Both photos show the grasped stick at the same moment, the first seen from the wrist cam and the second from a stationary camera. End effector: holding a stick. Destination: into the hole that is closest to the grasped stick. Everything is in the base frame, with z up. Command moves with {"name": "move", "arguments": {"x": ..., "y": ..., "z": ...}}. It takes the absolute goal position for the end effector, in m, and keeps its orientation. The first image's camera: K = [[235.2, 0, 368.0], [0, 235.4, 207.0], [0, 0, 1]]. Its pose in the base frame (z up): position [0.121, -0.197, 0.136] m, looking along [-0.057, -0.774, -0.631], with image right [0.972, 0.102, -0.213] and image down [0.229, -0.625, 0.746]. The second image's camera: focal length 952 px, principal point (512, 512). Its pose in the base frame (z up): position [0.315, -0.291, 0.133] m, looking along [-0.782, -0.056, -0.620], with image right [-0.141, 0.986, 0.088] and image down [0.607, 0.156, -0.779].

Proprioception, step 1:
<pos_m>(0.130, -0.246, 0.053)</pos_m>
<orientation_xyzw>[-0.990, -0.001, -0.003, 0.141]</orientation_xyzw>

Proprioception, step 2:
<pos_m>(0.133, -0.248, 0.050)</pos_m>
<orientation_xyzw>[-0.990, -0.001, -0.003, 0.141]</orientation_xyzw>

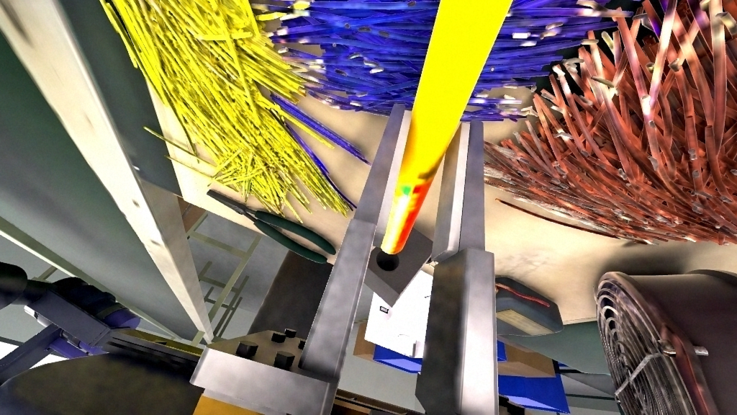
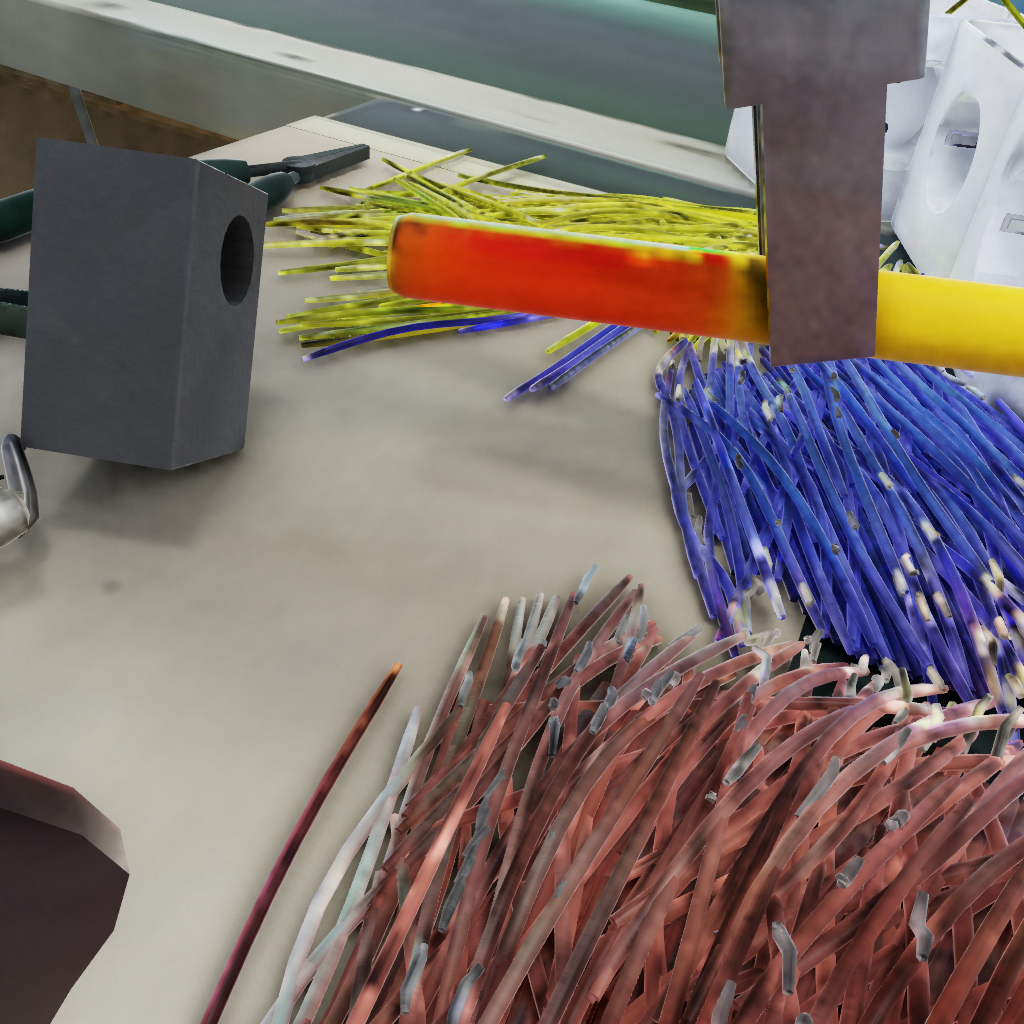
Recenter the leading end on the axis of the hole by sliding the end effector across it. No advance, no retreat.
{"name": "move", "arguments": {"x": 0.136, "y": -0.248, "z": 0.045}}
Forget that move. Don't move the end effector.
{"name": "move", "arguments": {"x": 0.133, "y": -0.248, "z": 0.050}}
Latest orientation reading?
[-0.990, -0.001, -0.003, 0.141]
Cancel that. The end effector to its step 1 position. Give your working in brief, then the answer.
Now at (0.133, -0.248, 0.050)
Move by (-0.003, 0.002, 0.003)
x: 0.133 - 0.003 = 0.130
y: -0.248 + 0.002 = -0.246
z: 0.050 + 0.003 = 0.053
So: {"name": "move", "arguments": {"x": 0.130, "y": -0.246, "z": 0.053}}
